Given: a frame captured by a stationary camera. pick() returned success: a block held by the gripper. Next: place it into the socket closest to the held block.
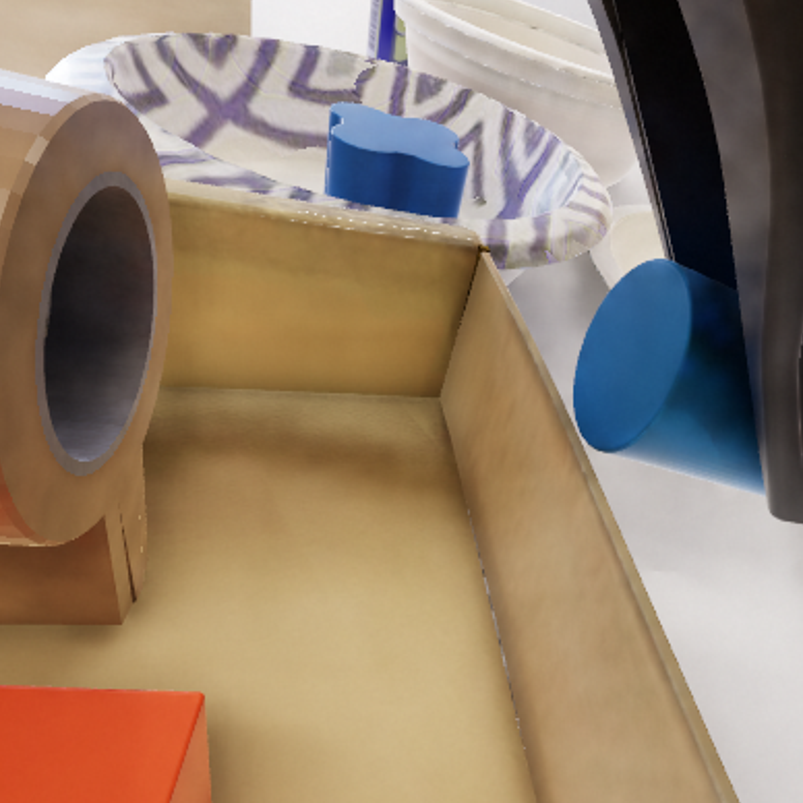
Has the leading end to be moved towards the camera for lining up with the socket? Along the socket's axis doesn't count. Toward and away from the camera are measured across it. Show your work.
Leading end at (623, 353), socket at (109, 325)
Gap along the axis ≈ 63.0 mm
Pushed straight in, it lands at (121, 272)
Its miss has a component of 5.7 px away from the camera
Scale that way ≈ 3.27 px/mm
Offset = 5.7 / 3.27 = 1.7 mm
So: Yes
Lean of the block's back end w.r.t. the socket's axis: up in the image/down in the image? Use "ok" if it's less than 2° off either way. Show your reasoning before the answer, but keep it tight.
Leading end at (623, 353)
20 mm back along its center line: (726, 390)
If it were straight, that would be at (740, 372)
The difference has a component of 19.9 px down in the image
At about 6.36 px/mm, that's 19.9 / 6.36 = 3.1 mm
Its back end leans asin(3.1 / 20) = 9° that way, so its leading end points up in the image
So: Down
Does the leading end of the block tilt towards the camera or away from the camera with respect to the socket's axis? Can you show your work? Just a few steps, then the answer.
If it were straight, the block would be seen about 114° from end-on
It's seen about 120° from end-on
Its back end leans 120 - 114 = 6° away from the camera, so its leading end points towards the camera
So: Towards
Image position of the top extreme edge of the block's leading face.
(652, 257)
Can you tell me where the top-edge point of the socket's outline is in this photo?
(124, 189)
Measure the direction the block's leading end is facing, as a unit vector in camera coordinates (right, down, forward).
[-0.86, -0.27, -0.43]
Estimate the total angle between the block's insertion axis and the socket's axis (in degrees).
11°
